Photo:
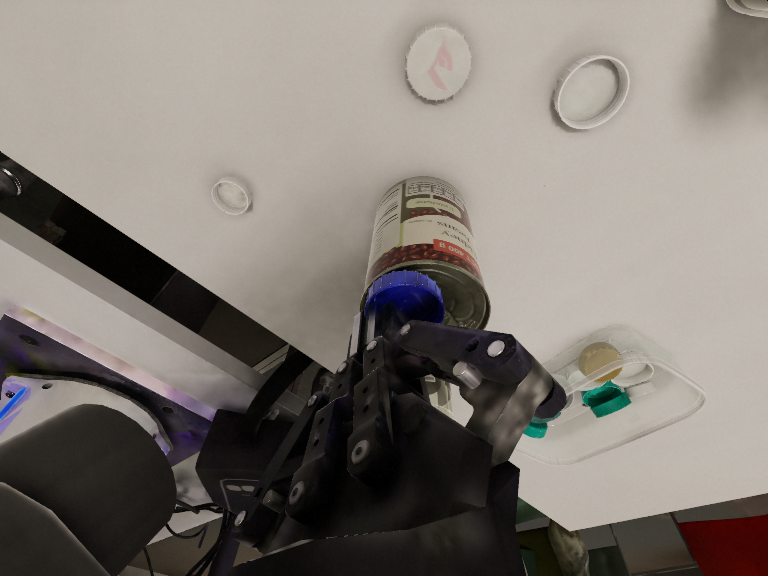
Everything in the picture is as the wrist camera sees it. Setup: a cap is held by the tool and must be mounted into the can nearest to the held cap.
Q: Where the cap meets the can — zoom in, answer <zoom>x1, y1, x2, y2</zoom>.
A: <zoom>290, 140, 580, 430</zoom>
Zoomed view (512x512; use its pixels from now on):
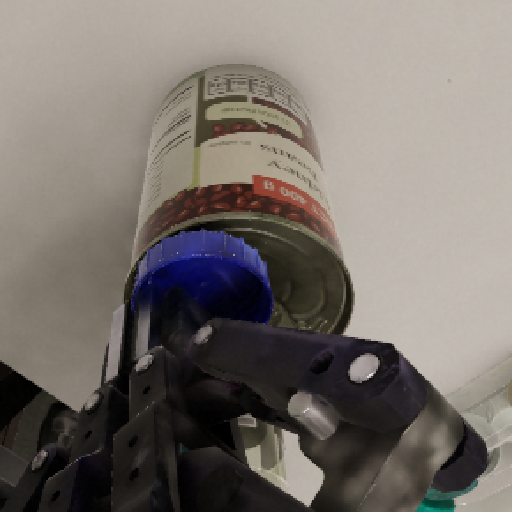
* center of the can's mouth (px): [237, 309]
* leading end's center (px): [201, 279]
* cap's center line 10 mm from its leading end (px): [201, 303]
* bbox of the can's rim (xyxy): [126, 219, 351, 381]
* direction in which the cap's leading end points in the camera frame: [0.03, -0.66, 0.75]
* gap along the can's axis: 11.1 mm
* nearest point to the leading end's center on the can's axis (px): [237, 333]
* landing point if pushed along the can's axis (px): [202, 255]
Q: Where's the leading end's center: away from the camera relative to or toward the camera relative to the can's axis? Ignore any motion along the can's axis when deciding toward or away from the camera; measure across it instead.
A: toward
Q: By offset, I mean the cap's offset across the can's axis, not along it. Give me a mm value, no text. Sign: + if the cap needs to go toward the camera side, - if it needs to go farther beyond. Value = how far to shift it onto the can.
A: -22.7
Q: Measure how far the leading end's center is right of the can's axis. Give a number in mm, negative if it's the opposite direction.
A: -11.0
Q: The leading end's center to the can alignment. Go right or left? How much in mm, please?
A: right, 11.0 mm
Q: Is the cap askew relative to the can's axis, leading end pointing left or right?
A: left
